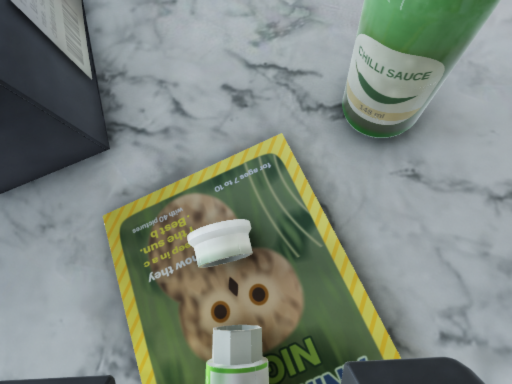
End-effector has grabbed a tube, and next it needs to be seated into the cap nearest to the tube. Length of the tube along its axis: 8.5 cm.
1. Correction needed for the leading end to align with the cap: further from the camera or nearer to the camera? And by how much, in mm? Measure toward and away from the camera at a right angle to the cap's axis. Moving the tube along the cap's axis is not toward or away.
Unclear from this view: somewhere between 13 mm nearer and 9 mm further. I'd look again from closer, or from another side.
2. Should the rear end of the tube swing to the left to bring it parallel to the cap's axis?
No
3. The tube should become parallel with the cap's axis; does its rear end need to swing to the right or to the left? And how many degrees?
13° right
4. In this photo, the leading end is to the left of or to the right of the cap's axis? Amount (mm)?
2 mm left
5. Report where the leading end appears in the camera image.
(237, 327)
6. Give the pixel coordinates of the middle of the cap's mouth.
(226, 260)
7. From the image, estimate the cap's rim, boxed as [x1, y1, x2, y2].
[201, 253, 249, 267]
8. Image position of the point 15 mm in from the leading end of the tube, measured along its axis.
(237, 363)
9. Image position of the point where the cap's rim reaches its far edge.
(226, 262)
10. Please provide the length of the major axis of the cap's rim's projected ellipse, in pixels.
49
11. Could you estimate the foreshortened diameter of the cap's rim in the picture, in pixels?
5
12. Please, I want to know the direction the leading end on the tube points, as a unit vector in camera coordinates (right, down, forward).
[-0.03, -0.94, 0.33]
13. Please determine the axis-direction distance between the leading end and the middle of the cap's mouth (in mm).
32
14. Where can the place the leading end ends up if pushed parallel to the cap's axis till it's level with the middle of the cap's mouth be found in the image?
(222, 261)
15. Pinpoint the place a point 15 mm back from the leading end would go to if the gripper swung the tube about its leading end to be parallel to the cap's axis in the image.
(244, 361)
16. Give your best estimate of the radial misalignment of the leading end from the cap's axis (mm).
2
